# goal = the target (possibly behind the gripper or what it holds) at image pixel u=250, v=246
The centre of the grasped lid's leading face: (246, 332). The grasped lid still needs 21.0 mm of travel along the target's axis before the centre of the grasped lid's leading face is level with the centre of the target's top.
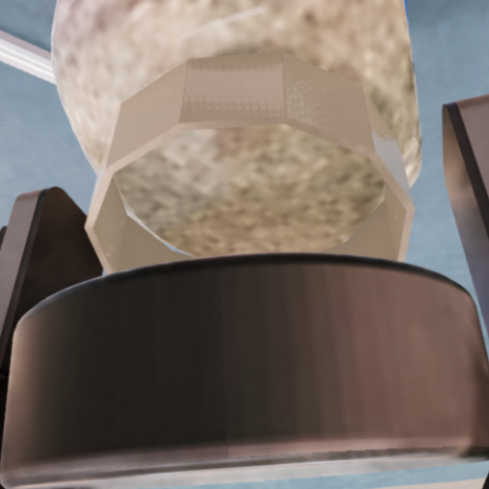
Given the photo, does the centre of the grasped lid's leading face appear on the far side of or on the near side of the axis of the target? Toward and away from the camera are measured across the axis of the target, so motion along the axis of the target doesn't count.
near side
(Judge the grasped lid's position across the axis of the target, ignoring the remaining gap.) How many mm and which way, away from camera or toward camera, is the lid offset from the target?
4.7 mm toward the camera.
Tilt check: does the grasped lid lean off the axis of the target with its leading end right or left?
left
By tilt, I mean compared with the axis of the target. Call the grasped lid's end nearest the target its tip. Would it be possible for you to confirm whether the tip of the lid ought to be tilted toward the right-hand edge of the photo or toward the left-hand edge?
It ought to be tilted toward the right-hand edge.
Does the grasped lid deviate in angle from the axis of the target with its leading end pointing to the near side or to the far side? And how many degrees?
17° to the near side
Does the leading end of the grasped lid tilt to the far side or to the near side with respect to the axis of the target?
near side
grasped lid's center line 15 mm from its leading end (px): (253, 436)
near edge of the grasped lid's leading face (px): (252, 247)
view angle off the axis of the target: 50°
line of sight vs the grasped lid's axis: 75°
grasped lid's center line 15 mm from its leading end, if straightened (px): (245, 428)
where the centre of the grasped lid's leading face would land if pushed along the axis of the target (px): (247, 229)
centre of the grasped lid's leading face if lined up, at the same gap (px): (249, 348)
